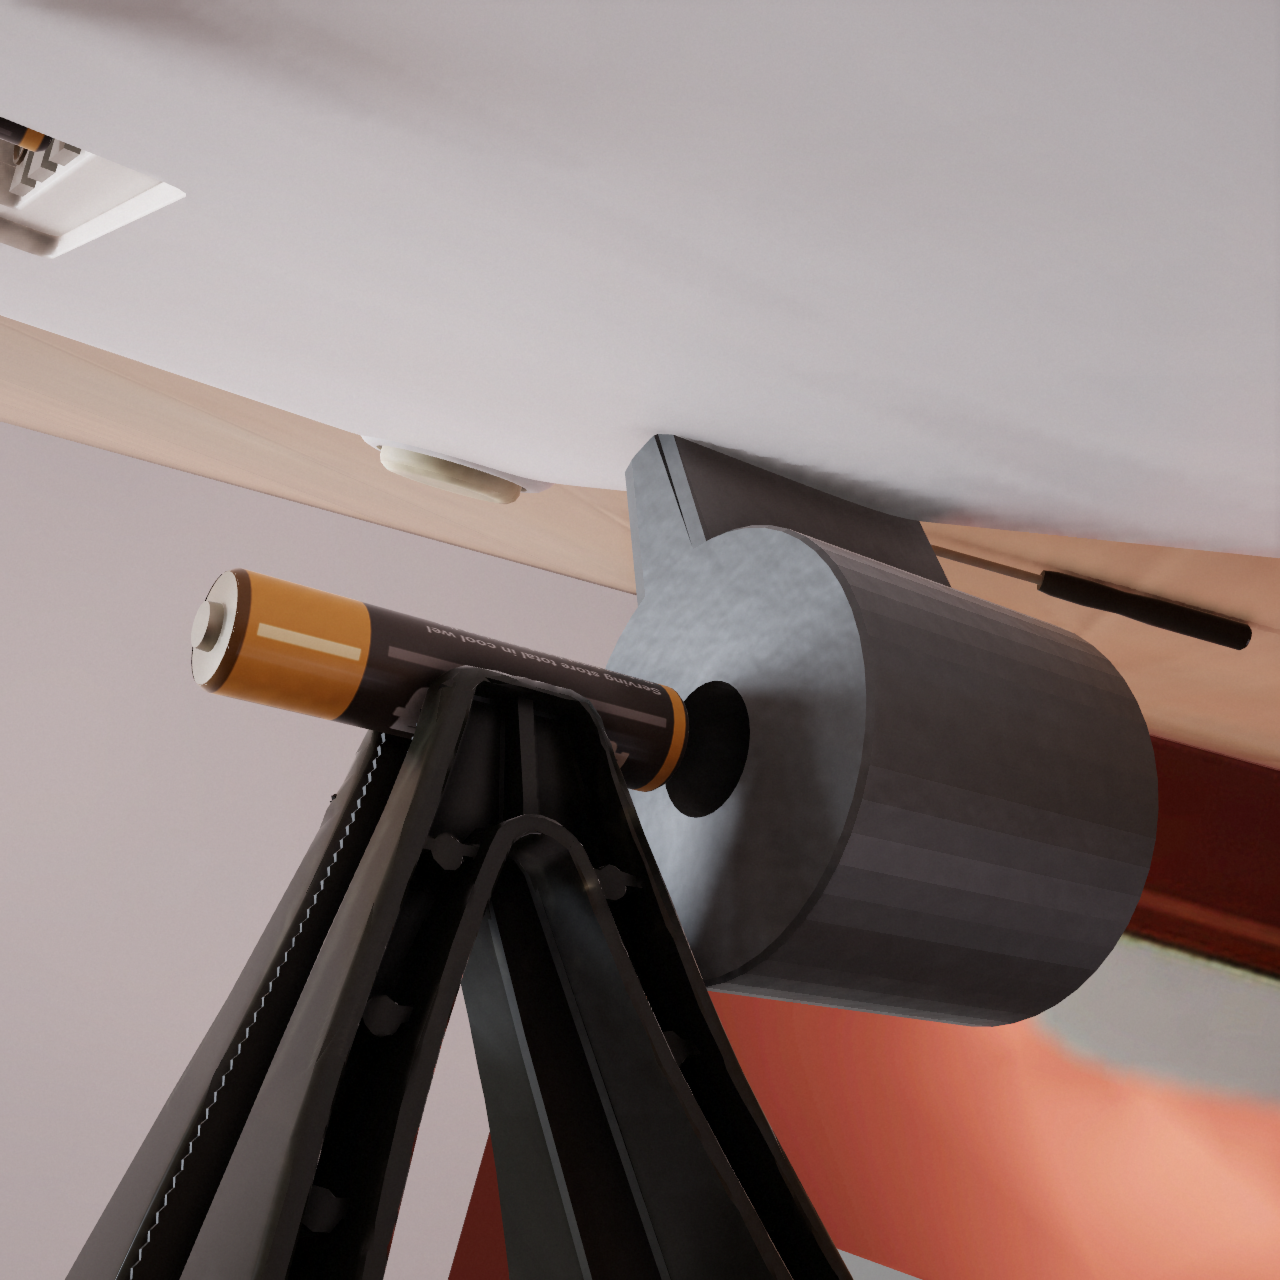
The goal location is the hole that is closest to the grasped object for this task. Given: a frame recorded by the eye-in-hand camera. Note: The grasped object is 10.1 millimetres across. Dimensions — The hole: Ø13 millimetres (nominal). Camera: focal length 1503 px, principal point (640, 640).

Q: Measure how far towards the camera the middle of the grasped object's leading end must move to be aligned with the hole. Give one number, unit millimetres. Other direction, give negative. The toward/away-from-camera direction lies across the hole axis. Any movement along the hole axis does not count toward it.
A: 3.2
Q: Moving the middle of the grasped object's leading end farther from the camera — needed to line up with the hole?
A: no
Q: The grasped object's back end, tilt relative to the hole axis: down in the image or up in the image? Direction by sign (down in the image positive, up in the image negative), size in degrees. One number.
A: 0
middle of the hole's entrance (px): (705, 748)
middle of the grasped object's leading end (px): (660, 740)
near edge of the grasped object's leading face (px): (690, 747)
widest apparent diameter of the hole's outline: 140 px
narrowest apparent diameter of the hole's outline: 82 px
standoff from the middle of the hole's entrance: 2.9 mm
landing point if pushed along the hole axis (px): (685, 746)
